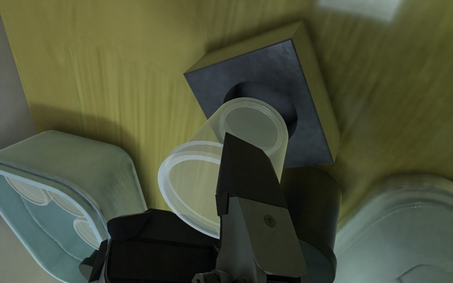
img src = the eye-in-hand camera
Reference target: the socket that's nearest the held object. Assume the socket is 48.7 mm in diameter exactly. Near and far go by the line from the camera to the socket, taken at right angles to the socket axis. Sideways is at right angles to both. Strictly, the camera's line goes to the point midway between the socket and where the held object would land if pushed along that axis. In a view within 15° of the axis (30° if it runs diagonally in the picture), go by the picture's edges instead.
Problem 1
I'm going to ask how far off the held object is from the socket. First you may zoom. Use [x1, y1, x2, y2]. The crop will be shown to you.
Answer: [170, 0, 400, 230]
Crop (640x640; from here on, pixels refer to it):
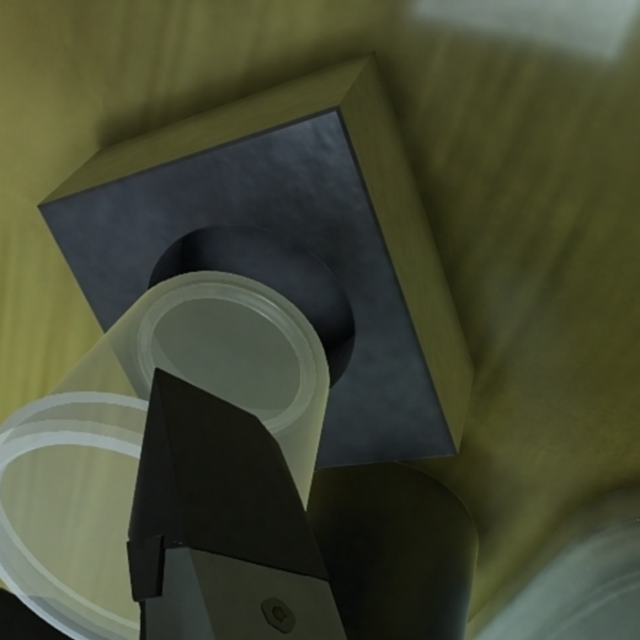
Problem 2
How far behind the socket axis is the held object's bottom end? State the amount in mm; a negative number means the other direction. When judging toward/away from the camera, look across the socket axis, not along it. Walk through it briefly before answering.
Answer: Leading end at (226, 359), socket at (246, 322)
Gap along the axis ≈ 17.6 mm
Pushed straight in, it lands at (251, 315)
Its miss has a component of 8.2 px toward the viewer
Scale that way ≈ 3.61 px/mm
Offset = 8.2 / 3.61 = 2.3 mm
=> -2.3
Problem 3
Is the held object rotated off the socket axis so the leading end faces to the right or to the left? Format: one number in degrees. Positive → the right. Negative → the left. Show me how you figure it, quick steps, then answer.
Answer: Leading end at (226, 359)
50 mm back along its center line: (137, 529)
If it were straight, that would be at (130, 524)
The difference has a component of 8.3 px to the right
At about 5.99 px/mm, that's 8.3 / 5.99 = 1.4 mm
Its tail end leans asin(1.4 / 50) = 2° that way, so its leading end points to the left
=> -2
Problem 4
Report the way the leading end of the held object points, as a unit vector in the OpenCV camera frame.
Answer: [0.35, -0.60, 0.72]
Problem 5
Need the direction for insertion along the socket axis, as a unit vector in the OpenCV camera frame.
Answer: [0.38, -0.58, 0.72]
